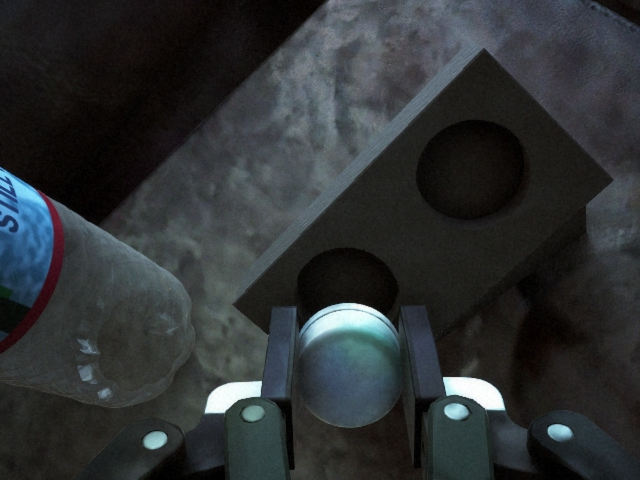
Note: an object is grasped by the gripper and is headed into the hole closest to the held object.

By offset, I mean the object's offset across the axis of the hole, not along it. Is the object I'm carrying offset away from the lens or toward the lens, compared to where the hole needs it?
It's offset away from the lens.

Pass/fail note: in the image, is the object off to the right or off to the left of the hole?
Off to the right

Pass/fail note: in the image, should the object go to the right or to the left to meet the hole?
To the left

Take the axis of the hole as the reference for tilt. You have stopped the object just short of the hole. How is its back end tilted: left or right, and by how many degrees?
Right, 4°

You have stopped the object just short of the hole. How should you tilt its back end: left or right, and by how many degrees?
Left, 4°

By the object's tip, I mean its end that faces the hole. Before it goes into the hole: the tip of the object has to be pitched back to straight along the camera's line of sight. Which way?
Toward the lens
